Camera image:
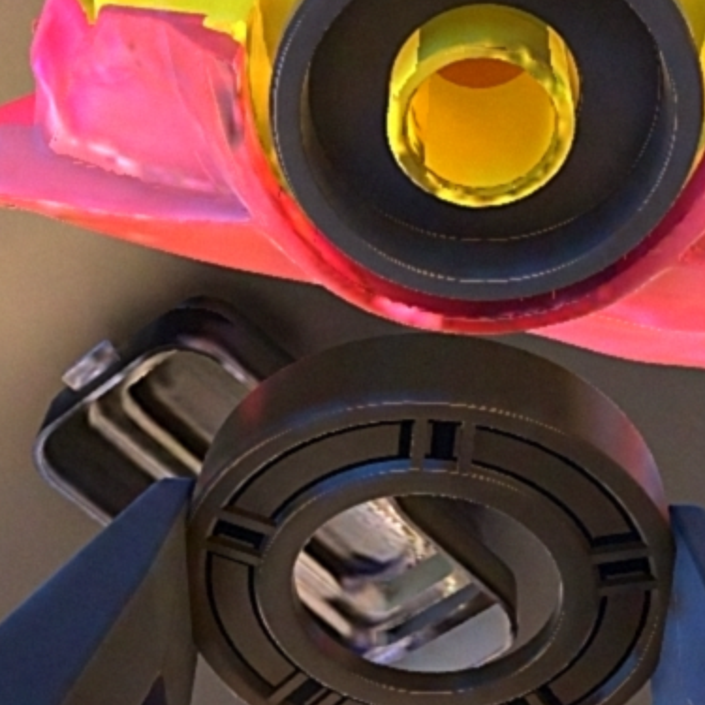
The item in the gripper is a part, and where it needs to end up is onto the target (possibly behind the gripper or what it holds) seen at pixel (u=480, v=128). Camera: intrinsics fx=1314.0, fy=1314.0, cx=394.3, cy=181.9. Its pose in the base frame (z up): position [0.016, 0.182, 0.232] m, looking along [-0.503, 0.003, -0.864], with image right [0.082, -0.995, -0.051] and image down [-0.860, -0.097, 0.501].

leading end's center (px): (429, 521)
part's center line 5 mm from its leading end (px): (427, 566)
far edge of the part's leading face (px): (428, 682)
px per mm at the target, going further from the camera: 8.3
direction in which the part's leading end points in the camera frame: [0.05, -0.49, 0.87]
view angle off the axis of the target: 28 deg
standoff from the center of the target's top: 45.5 mm
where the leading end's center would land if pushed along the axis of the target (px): (440, 228)
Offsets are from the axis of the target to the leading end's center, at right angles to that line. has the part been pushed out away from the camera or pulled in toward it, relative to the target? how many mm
pushed out away from the camera, 12.7 mm
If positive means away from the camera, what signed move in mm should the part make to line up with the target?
-12.7 mm
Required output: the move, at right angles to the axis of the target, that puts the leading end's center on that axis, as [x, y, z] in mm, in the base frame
[13.1, -3.0, 0.0]
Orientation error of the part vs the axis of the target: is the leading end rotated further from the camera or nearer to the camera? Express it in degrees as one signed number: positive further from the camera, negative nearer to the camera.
+1
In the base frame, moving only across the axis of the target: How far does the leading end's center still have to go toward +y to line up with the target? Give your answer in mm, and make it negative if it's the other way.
-3.0
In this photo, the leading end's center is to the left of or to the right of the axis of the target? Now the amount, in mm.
4.2 mm left
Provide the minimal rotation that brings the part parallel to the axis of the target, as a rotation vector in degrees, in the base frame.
[0, -1, 0]
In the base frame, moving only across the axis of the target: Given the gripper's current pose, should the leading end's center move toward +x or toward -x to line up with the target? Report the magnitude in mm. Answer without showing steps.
13.1 mm +x
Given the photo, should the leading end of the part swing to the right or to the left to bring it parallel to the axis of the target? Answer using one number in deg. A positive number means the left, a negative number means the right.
0
